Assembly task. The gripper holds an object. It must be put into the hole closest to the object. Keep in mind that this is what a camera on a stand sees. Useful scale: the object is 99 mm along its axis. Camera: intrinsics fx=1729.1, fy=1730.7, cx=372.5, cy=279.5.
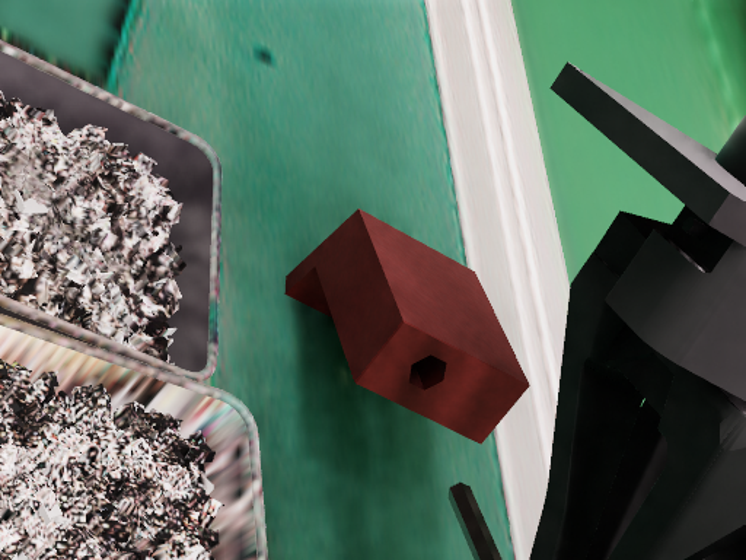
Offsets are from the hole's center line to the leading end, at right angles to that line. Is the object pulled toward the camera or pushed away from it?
pushed
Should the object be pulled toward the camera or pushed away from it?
pulled
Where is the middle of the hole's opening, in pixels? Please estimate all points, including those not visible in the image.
(427, 372)
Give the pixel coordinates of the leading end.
(458, 491)
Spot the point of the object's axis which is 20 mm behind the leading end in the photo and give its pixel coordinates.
(483, 549)
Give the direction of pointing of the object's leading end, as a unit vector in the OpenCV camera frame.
[-0.22, -0.50, 0.84]
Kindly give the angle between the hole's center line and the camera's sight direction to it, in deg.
37°
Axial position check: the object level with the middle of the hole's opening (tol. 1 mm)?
no
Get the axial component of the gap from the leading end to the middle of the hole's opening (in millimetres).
33 mm
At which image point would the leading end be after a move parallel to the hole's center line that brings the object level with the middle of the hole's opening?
(425, 406)
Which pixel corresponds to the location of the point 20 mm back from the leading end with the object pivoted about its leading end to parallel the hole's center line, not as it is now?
(481, 550)
